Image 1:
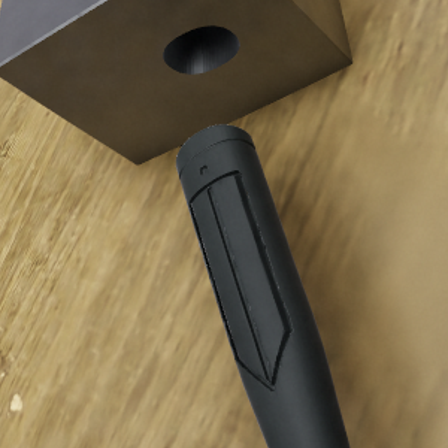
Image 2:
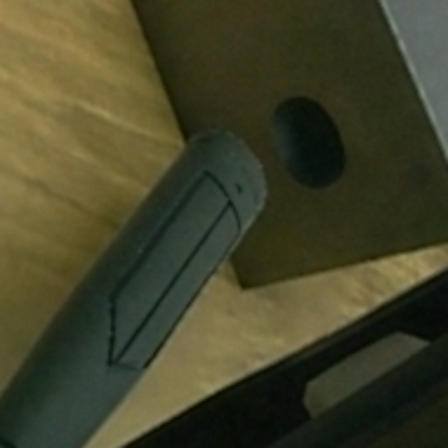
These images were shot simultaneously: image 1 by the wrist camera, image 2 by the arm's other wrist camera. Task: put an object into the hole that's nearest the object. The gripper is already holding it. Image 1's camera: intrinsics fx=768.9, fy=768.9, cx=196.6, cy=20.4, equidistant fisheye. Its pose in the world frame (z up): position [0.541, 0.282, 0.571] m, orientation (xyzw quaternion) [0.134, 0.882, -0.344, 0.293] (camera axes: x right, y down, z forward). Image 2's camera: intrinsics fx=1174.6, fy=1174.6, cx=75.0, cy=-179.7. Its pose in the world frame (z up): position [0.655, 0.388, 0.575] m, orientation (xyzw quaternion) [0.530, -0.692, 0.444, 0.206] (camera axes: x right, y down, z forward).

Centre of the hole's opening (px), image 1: (201, 50)
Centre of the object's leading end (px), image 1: (211, 145)
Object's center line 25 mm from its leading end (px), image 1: (239, 234)
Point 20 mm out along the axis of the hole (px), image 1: (204, 118)
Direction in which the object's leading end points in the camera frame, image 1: [-0.22, -0.63, 0.74]
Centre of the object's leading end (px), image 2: (229, 168)
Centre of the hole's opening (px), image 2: (307, 142)
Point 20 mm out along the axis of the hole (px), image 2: (267, 170)
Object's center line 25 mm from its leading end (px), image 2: (176, 238)
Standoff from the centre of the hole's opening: 22.9 mm
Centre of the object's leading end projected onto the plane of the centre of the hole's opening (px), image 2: (277, 137)
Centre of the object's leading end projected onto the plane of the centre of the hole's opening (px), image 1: (207, 68)

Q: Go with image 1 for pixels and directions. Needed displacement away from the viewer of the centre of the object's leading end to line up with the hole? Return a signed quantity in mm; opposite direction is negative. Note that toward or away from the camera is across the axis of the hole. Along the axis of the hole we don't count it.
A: -6.6

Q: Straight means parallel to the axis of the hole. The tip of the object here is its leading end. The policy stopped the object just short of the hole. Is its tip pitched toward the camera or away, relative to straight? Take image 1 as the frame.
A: Its tip is pitched away from the camera.

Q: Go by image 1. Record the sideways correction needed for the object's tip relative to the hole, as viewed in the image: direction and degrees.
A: Right, 11.1°

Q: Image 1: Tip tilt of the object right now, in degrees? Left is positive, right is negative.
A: +11.1°

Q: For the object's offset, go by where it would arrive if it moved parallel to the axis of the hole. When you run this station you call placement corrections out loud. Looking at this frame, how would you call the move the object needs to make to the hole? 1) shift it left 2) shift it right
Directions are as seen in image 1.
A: 1

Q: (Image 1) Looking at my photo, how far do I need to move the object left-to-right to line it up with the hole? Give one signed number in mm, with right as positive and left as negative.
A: -1.3 mm
